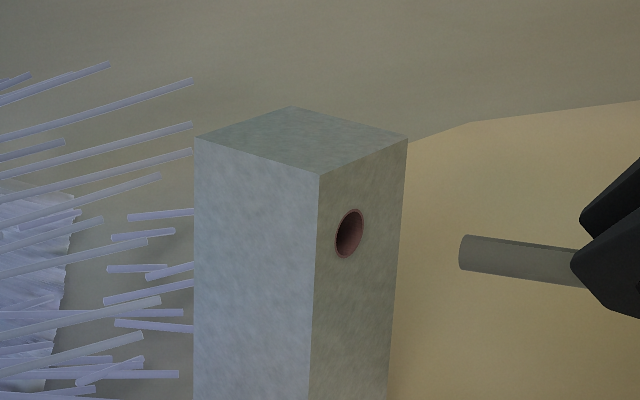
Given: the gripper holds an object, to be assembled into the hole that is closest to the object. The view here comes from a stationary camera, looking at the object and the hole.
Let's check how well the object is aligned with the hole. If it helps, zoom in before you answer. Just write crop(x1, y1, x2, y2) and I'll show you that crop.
crop(230, 30, 600, 400)
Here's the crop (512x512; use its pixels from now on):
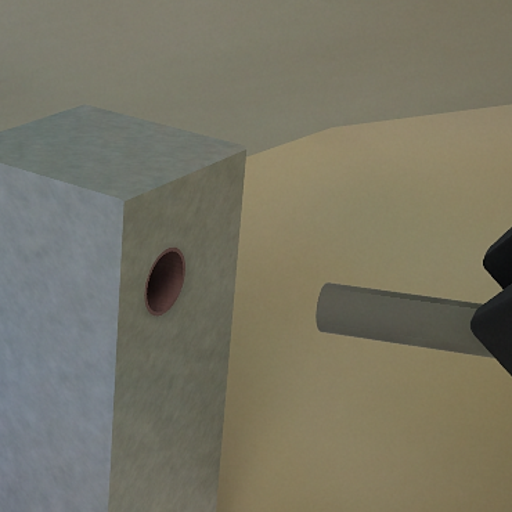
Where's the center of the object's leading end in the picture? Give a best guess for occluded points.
(322,306)
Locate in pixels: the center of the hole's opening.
(165,281)
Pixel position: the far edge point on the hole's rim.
(180,286)
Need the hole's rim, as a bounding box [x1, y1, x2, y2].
[146, 251, 183, 312]
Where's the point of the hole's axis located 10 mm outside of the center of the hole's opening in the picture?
(214,298)
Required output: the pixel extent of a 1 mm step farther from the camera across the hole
2.9
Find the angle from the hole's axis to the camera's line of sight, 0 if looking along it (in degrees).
60
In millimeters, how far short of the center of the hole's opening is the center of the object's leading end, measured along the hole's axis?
29.0 mm
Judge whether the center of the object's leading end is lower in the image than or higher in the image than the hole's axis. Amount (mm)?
4.1 mm higher
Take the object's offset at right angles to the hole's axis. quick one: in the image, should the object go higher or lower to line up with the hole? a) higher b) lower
b
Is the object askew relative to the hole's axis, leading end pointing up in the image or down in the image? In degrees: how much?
9 deg down
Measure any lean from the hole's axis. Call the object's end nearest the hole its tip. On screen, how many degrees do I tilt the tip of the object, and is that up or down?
9°, up
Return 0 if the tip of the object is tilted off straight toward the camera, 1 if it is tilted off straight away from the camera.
0
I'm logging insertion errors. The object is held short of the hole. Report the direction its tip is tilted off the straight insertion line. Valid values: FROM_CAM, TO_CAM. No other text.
TO_CAM
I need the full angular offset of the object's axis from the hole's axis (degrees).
13
